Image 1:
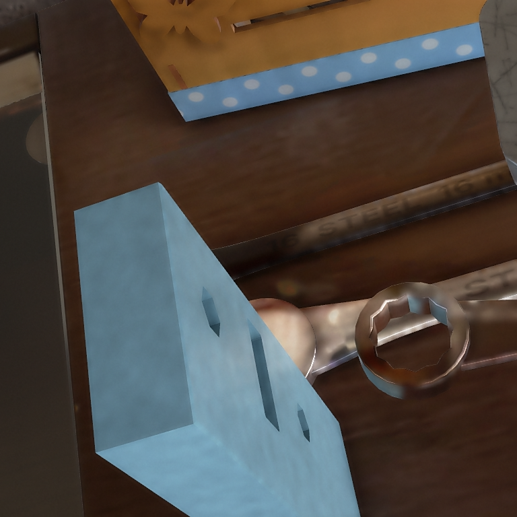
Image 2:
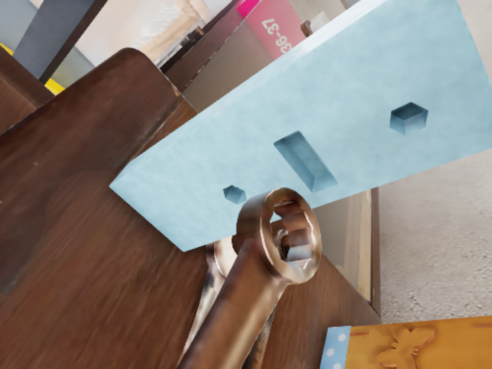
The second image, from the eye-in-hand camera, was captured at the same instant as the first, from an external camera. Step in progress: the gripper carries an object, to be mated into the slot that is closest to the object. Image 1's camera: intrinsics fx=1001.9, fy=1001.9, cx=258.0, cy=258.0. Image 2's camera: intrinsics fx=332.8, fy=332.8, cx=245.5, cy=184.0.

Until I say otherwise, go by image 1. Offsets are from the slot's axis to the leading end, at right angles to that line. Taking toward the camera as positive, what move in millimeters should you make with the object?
-1.6 mm

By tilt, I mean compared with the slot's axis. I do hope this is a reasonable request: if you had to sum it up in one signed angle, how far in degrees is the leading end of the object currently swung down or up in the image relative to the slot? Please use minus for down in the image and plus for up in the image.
+10°

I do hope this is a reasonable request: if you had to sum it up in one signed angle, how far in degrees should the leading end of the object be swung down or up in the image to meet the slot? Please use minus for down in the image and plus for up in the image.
-10°
